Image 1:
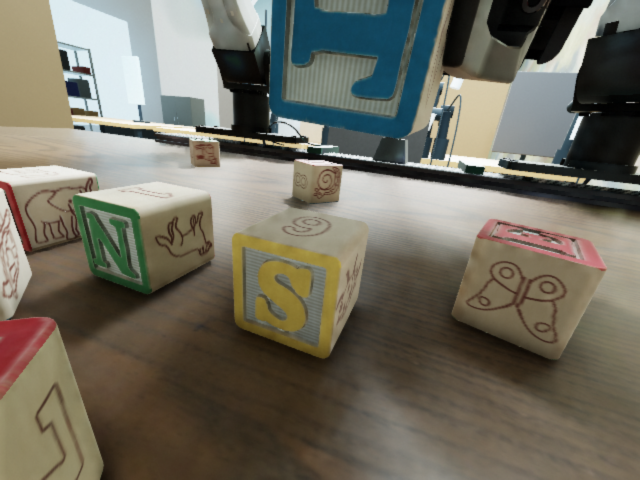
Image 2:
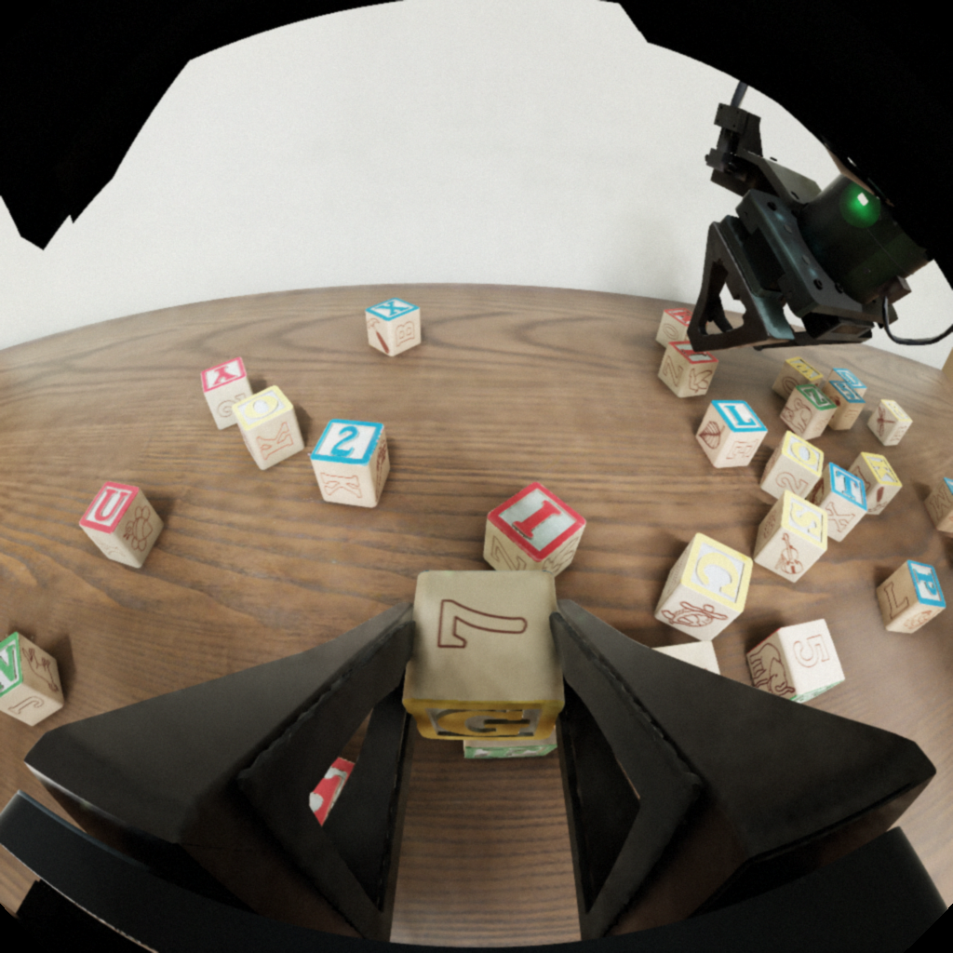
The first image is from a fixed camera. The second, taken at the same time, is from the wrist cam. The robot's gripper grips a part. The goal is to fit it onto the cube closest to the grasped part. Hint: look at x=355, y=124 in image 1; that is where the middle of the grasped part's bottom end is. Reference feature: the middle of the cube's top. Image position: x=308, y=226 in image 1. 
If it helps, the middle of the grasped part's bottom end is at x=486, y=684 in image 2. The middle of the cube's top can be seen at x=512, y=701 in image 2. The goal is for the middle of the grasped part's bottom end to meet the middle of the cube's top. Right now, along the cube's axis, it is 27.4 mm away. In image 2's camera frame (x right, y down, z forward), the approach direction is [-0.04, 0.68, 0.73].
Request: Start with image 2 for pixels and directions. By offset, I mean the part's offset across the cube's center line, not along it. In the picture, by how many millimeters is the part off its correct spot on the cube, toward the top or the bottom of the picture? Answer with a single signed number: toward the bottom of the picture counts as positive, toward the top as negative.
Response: +2.2 mm
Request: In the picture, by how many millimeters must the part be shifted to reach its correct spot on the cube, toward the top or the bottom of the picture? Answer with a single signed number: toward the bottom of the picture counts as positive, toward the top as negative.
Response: -2.2 mm
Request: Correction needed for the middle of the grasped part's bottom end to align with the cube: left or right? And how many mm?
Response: 9.6 mm right
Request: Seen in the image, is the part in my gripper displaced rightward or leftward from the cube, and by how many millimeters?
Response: Leftward, 9.6 mm
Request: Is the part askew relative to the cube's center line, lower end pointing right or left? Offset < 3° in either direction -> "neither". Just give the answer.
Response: Right
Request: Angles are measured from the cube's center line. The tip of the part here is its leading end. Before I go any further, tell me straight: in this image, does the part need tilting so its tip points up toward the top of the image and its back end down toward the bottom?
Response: Yes
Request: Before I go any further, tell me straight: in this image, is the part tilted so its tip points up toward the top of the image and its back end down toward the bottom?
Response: No
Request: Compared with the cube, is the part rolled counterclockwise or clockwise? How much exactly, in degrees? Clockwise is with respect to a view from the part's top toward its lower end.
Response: 2° clockwise
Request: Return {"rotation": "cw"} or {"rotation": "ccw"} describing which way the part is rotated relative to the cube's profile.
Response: {"rotation": "cw"}
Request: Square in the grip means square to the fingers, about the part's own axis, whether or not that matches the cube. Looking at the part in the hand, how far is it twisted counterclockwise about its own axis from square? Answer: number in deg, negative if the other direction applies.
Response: -1
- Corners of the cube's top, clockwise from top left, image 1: x=231, y=231, x=287, y=206, x=369, y=222, x=339, y=258
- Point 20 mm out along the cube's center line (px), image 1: x=313, y=152
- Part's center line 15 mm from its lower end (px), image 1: x=368, y=50
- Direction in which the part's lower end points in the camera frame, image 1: [-0.12, 0.88, 0.47]
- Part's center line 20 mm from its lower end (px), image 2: x=485, y=652
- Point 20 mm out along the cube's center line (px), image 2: x=520, y=684
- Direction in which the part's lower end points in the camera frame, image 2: [0.04, 0.74, 0.67]
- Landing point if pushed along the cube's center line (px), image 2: x=481, y=708
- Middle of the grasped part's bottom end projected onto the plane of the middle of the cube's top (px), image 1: x=342, y=231
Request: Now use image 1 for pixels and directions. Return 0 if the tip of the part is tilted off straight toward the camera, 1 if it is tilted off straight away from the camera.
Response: 1
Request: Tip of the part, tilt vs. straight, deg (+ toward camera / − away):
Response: -6°
